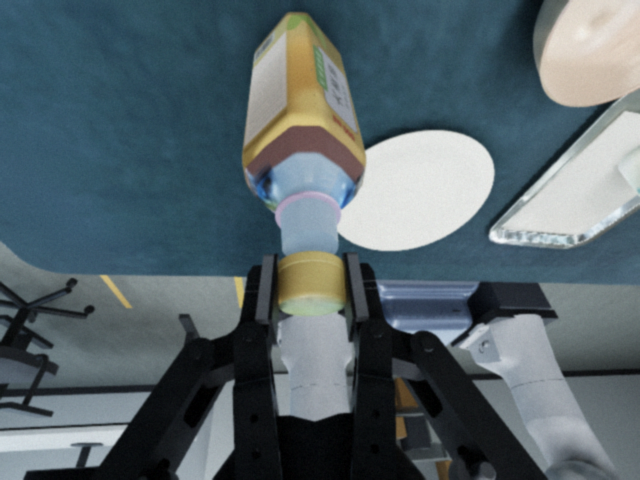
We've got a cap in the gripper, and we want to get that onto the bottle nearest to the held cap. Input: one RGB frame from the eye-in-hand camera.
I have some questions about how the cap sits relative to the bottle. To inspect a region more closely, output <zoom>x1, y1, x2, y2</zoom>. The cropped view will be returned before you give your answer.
<zoom>250, 230, 380, 360</zoom>
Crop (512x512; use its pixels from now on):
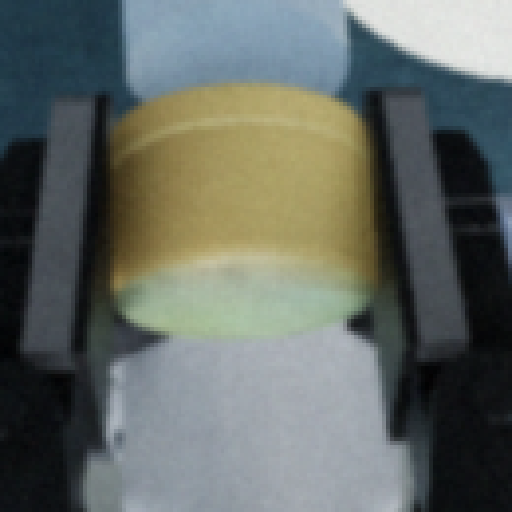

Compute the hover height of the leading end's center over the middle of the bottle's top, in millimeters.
4

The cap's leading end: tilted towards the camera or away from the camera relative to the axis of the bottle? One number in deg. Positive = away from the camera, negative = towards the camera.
-8

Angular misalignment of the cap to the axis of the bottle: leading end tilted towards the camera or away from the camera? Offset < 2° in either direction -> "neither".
towards

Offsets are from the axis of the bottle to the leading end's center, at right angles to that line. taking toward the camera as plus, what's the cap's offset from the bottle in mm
-9 mm

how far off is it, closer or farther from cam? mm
farther, 9 mm

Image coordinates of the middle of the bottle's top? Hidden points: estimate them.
[237, 70]

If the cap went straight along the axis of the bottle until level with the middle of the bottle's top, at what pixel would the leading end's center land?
[237, 113]

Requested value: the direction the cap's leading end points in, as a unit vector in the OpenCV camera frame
[-0.05, -0.87, 0.50]

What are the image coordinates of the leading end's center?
[238, 140]

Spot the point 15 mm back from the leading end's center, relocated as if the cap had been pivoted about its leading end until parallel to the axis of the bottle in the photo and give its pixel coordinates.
[244, 248]

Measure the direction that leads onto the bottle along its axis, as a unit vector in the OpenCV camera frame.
[-0.06, -0.79, 0.61]
